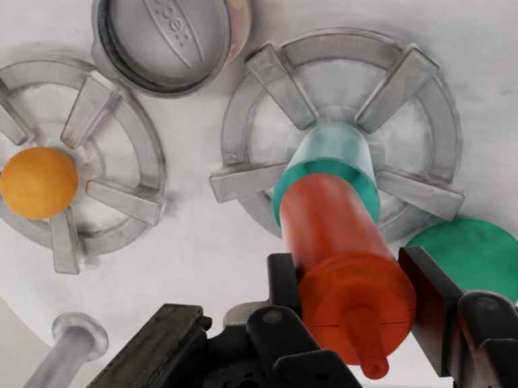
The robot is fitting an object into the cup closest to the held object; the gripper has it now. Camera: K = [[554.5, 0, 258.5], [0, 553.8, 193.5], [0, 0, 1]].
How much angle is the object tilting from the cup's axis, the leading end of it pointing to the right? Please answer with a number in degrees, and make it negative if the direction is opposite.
-10
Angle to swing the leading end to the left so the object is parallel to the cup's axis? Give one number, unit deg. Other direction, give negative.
-10
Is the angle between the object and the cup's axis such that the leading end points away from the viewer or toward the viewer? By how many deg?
away, 9 degrees
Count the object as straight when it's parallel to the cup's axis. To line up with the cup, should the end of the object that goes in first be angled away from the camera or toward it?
toward
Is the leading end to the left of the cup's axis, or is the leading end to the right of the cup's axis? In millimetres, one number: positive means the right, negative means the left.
-2
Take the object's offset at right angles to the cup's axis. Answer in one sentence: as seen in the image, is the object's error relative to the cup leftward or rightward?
Its error is leftward.
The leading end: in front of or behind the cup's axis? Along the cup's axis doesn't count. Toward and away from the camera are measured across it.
in front
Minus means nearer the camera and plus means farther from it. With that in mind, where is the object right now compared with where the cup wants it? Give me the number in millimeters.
-3 mm
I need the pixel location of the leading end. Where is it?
(320, 211)
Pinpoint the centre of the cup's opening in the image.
(324, 208)
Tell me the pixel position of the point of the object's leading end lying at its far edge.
(314, 248)
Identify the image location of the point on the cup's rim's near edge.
(333, 160)
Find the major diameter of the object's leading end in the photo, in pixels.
82 px
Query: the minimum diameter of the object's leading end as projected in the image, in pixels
76 px
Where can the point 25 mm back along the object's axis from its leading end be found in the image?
(327, 232)
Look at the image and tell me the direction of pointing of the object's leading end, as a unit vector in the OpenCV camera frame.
[-0.01, -0.30, 0.95]
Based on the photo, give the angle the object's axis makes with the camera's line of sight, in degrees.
20 degrees
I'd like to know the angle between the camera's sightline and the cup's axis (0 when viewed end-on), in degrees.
27 degrees
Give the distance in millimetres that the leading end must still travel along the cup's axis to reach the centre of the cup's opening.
10 mm
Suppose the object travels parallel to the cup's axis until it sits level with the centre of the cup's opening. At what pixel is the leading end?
(322, 200)
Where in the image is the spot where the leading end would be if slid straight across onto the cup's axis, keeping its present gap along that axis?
(323, 218)
